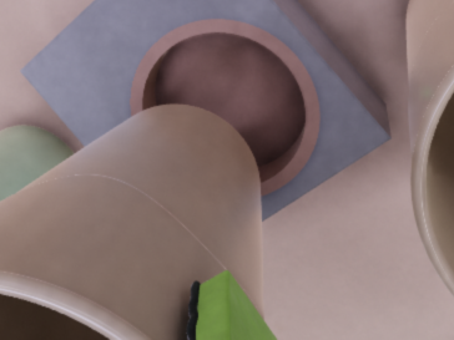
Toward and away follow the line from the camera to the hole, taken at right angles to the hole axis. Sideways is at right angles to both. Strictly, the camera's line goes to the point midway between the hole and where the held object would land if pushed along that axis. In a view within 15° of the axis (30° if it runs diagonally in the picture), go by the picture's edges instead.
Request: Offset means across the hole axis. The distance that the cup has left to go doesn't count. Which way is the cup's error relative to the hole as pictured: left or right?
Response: Left
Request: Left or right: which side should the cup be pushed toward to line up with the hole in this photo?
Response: right
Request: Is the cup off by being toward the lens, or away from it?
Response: Away from the lens, 27.3 mm.
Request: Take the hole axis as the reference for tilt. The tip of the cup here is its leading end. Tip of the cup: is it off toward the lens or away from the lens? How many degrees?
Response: Away from the lens, 7°
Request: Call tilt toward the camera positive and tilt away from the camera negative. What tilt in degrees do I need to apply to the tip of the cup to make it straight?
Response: +7°
